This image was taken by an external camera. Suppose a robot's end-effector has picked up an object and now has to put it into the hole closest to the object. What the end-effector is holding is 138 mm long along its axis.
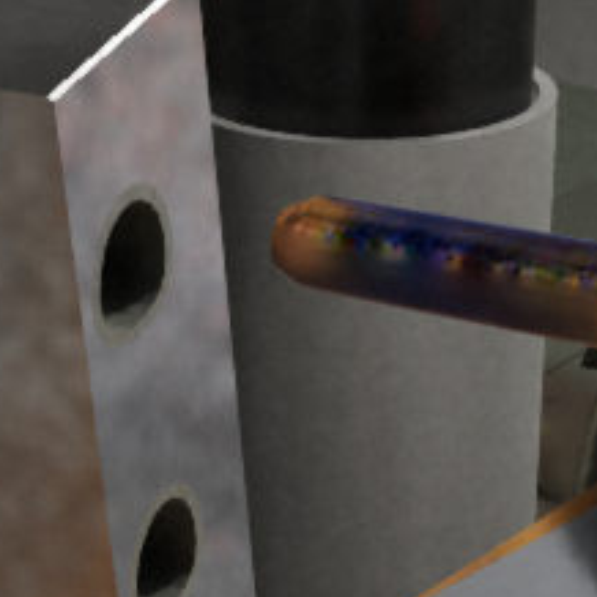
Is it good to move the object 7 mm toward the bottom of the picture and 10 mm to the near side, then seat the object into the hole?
No. That move goes the wrong way. Swing the object's back end 3° to the far side, pivoting on its leading end. Shift the object 7 mm toward the bottom of the picture and 10 mm to the far side. Then slide it straight in.
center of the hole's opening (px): (133, 269)
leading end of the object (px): (285, 238)
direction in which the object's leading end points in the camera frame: [-0.87, -0.20, 0.45]
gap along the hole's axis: 24 mm
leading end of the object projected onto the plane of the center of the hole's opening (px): (107, 209)
